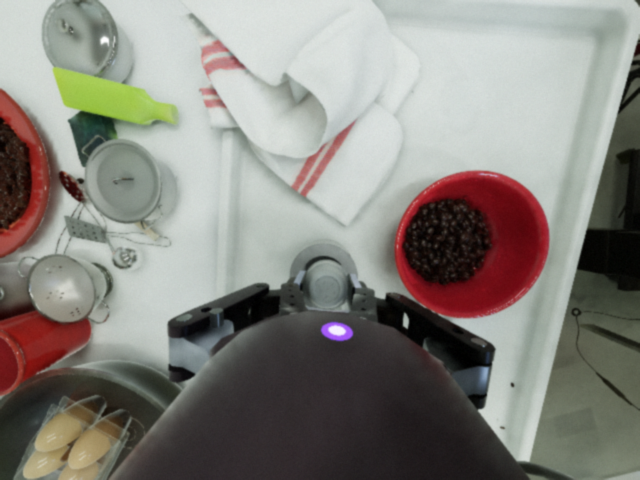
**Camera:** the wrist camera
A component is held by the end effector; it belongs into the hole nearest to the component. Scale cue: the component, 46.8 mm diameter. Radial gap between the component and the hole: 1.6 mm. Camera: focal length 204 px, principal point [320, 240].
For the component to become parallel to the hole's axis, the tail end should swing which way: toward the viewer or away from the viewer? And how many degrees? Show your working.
If it were straight, the component would be seen about 18° from end-on
It's seen about 4° from end-on
Its tail end leans 18 - 4 = 14° toward the viewer, so its leading end points away from the viewer
Answer: away, 14°
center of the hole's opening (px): [323, 277]
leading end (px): [326, 281]
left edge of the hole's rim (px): [301, 275]
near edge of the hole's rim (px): [325, 255]
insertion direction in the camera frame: [0.05, -0.11, 0.99]
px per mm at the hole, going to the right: 0.9
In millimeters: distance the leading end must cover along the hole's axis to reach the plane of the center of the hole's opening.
Hard to tell at this size: about 0 to 15 mm. A closer look would settle it.
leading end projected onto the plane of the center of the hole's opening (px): [326, 278]
